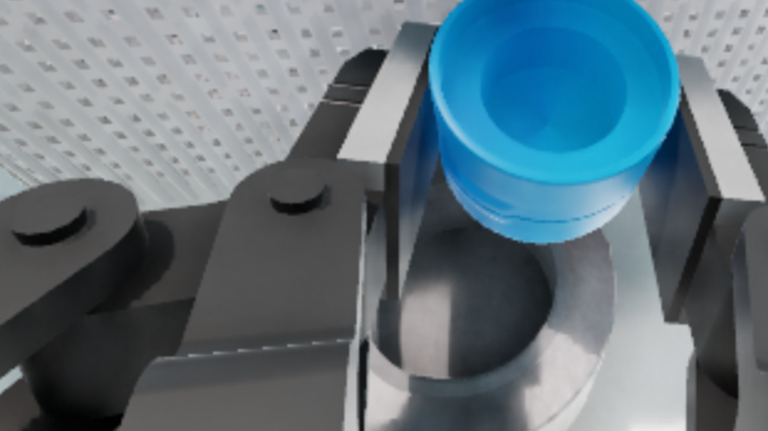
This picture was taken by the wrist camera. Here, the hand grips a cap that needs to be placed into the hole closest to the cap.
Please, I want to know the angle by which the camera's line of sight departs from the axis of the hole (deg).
23°

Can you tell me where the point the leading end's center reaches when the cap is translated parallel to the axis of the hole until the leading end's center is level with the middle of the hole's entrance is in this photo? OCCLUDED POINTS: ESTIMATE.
[538, 213]

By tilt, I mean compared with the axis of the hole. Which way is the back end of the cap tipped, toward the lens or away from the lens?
Toward the lens

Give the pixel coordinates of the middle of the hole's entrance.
[460, 277]

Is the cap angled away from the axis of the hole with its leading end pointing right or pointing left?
left

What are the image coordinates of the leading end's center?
[542, 149]

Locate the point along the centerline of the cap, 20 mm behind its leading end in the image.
[555, 83]

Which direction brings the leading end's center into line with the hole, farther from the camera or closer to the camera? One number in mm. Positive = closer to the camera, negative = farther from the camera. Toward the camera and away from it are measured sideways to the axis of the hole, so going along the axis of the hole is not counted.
11.9
